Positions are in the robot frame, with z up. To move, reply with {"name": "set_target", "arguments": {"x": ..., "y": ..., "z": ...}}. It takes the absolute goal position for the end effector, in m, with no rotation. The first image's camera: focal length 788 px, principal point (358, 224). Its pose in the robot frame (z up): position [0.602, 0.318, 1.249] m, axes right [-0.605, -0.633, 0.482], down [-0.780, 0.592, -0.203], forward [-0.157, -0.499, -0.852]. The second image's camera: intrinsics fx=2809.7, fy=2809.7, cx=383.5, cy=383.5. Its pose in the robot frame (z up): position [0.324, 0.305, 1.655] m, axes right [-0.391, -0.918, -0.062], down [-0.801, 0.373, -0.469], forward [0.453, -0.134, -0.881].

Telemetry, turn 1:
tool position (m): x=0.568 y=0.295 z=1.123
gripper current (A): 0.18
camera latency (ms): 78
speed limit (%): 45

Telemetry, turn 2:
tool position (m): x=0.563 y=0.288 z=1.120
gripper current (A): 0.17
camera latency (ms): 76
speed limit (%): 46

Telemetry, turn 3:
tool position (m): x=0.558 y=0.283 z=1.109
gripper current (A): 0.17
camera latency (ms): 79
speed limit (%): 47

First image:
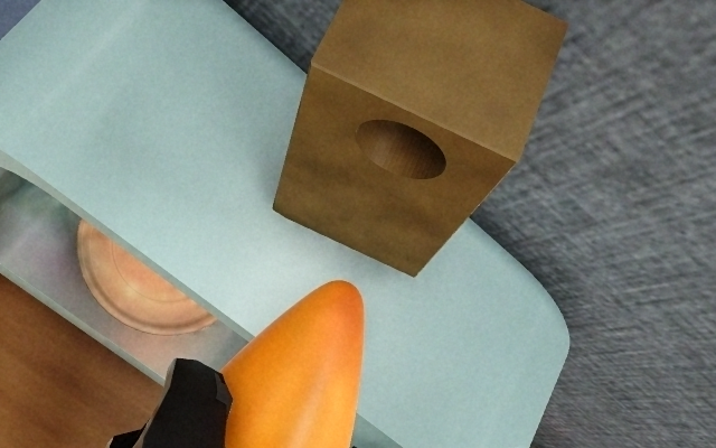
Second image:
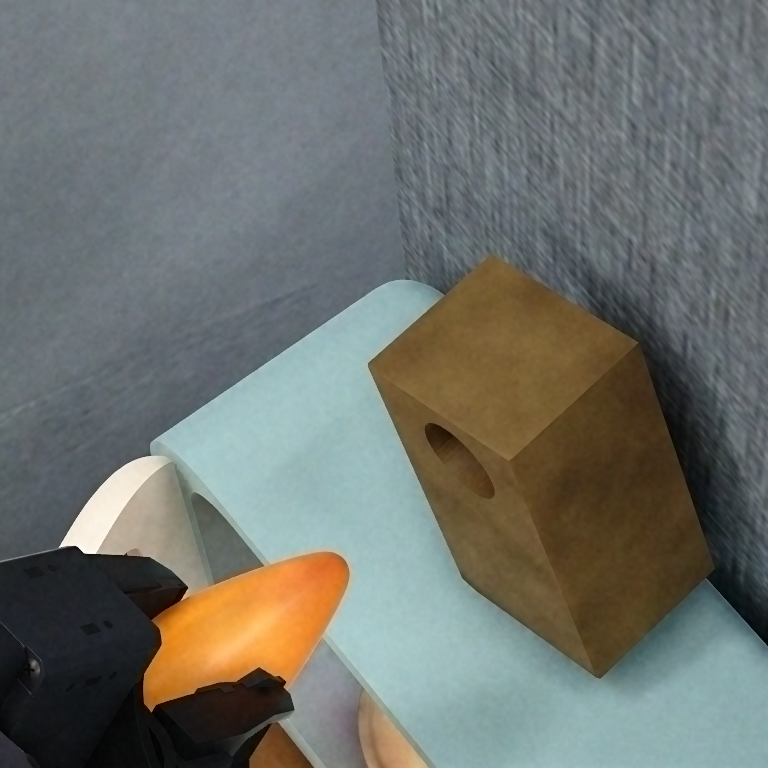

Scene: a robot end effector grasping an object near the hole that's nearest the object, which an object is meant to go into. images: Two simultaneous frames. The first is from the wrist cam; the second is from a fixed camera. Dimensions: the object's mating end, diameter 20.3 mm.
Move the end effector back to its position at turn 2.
{"name": "set_target", "arguments": {"x": 0.563, "y": 0.288, "z": 1.120}}
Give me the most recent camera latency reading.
79 ms
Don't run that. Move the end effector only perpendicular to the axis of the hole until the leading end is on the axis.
{"name": "set_target", "arguments": {"x": 0.558, "y": 0.283, "z": 1.106}}
